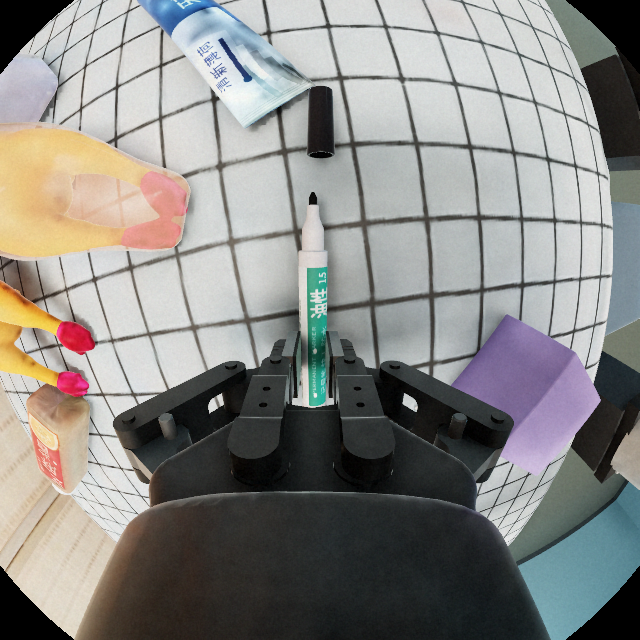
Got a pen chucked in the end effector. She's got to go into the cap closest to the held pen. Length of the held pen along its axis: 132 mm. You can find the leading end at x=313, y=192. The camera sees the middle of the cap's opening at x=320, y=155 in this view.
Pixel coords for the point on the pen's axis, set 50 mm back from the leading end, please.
x=313, y=285
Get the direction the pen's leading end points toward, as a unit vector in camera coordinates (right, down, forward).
[0.00, -0.96, -0.29]
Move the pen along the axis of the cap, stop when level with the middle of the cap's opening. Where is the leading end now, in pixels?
x=312, y=153
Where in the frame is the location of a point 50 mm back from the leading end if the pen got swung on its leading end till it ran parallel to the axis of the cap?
x=313, y=285
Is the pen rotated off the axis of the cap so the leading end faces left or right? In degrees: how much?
Right, 0.3 degrees
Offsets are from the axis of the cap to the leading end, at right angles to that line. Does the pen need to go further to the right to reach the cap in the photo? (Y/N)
Y
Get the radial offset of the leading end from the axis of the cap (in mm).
5.0 mm
